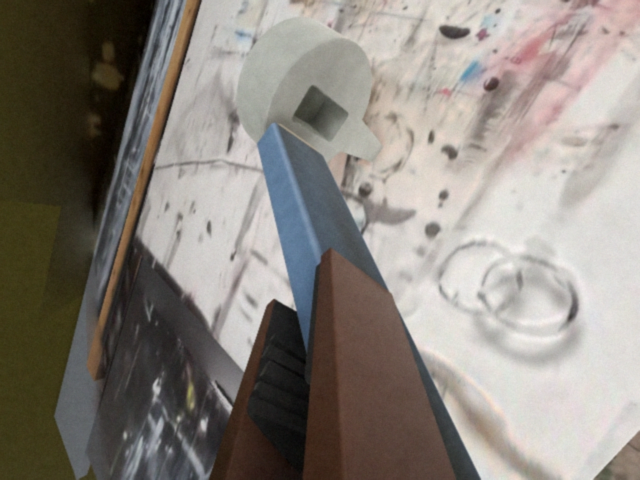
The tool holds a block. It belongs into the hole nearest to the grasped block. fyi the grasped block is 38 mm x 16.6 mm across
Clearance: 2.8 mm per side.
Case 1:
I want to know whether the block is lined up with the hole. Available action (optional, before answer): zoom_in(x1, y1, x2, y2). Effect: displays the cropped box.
zoom_in(100, 20, 460, 380)
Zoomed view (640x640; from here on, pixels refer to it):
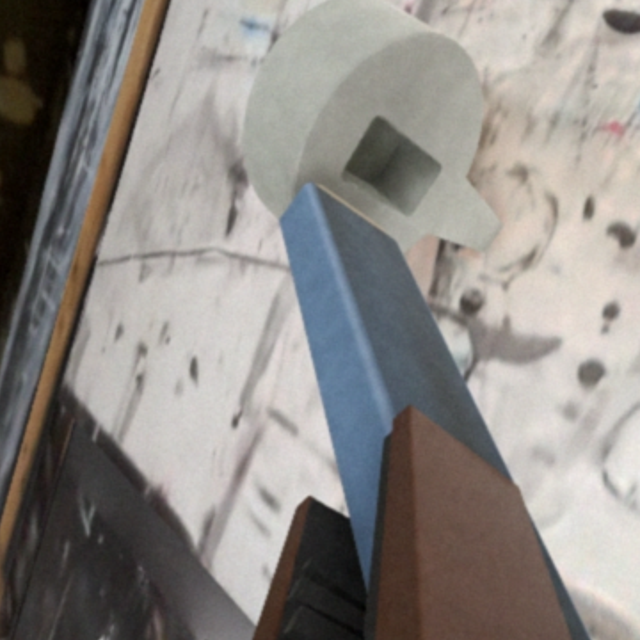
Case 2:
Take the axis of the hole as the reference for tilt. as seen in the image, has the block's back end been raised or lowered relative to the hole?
it's been lowered.
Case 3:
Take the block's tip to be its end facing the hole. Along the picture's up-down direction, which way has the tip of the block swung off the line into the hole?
Upward
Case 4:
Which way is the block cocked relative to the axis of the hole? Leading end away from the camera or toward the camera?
Away
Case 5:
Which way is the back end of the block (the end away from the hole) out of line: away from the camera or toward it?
Toward it
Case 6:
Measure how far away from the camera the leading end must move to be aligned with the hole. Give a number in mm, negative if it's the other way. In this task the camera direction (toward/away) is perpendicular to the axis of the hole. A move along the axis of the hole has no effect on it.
16.3
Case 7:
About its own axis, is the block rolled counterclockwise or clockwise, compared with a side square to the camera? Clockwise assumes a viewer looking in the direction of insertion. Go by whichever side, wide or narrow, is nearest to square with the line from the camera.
Counterclockwise
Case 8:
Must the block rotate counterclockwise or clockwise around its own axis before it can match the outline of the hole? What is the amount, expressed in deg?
1.4° counterclockwise
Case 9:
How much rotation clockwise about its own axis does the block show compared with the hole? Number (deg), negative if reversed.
1.4
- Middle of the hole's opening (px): (395, 171)
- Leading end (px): (338, 225)
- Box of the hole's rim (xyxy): [338, 111, 444, 218]
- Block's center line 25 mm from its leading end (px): (355, 271)
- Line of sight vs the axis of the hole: 49.9°
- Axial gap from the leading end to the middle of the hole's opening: 8.3 mm
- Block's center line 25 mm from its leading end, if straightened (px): (384, 269)
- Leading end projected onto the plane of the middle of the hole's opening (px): (324, 211)
